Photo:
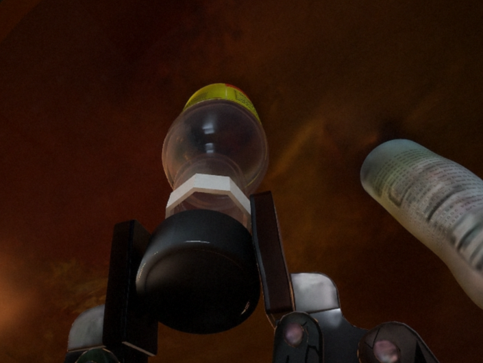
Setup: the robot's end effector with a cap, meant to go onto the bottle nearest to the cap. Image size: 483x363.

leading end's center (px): (202, 253)
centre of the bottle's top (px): (207, 228)
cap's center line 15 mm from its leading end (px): (198, 286)
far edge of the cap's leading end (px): (198, 294)
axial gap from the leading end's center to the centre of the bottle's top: 4.7 mm
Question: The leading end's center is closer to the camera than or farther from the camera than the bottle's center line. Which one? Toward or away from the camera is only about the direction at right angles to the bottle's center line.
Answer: farther
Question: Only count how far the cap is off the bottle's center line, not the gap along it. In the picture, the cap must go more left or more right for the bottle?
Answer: More right
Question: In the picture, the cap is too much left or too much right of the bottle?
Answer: Too much left
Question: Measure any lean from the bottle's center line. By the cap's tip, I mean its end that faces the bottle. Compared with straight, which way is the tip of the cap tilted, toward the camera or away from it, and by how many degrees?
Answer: Toward the camera, 8°
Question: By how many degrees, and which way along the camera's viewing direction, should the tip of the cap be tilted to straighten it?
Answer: 8° away from the camera
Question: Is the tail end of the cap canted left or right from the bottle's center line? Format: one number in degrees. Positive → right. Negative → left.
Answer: -1
